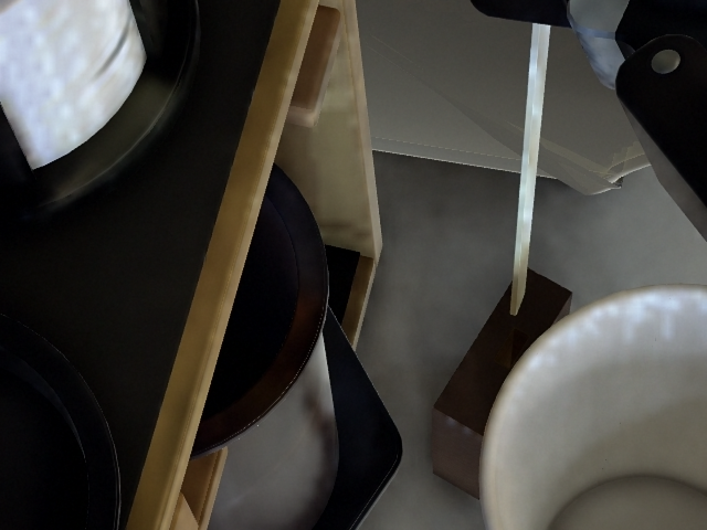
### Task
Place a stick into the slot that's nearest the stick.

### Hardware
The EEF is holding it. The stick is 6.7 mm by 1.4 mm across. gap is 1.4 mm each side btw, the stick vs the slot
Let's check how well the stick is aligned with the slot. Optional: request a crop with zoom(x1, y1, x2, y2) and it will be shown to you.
zoom(460, 270, 600, 410)
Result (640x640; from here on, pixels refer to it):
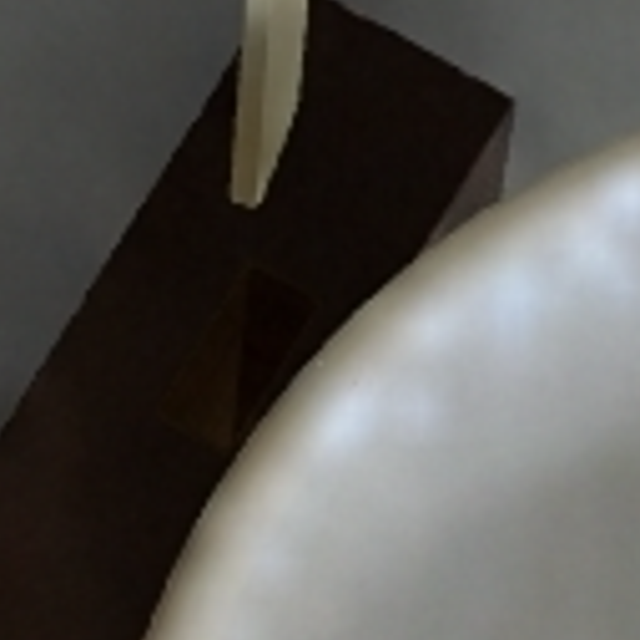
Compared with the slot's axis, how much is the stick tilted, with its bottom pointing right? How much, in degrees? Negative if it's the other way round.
0
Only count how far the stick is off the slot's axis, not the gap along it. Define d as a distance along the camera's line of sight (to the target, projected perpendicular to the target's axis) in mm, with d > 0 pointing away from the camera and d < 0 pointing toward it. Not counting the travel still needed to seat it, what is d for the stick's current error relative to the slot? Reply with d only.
5.2
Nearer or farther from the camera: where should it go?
nearer
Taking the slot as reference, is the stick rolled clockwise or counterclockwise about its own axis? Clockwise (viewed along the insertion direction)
Counterclockwise
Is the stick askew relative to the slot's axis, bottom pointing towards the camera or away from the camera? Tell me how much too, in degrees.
0 degrees
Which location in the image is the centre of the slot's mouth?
(239, 357)
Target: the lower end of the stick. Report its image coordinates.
(263, 157)
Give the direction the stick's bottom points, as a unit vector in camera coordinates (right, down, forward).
[0.04, 0.35, 0.93]
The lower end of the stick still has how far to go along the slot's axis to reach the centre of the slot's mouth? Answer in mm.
16.7 mm
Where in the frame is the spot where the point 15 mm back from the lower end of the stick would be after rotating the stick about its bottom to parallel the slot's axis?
(273, 56)
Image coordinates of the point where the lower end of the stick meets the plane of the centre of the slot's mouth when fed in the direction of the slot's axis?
(253, 263)
